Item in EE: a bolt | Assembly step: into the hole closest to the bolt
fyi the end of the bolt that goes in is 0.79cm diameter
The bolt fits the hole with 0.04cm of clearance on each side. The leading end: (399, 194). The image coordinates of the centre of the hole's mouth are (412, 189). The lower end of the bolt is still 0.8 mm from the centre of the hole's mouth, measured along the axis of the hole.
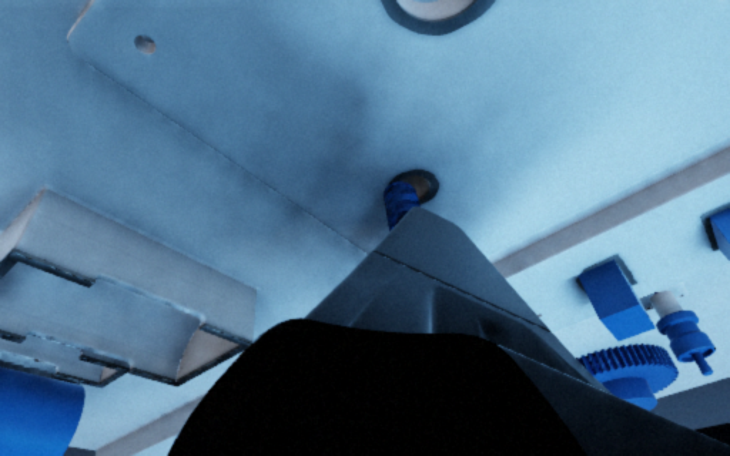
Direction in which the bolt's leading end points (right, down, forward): [-0.07, -0.65, 0.75]
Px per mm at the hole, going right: 4.2
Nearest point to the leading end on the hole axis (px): (413, 191)
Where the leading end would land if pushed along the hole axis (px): (399, 191)
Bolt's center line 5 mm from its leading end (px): (402, 207)
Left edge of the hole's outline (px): (394, 193)
